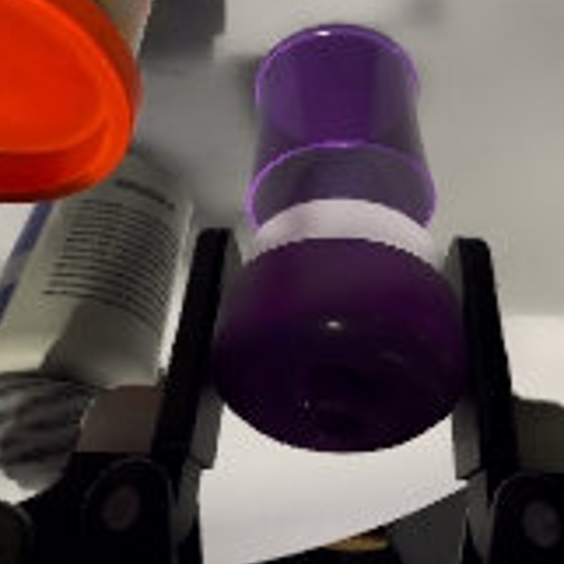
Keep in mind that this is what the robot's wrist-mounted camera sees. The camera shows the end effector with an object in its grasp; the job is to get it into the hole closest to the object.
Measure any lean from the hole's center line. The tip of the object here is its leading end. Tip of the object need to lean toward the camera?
Yes
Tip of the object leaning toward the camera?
No
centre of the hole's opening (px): [342, 207]
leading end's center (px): [343, 267]
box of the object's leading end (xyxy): [247, 199, 439, 323]
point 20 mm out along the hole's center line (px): [345, 286]
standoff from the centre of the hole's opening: 16 mm
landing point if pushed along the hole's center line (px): [340, 207]
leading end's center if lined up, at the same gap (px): [344, 267]
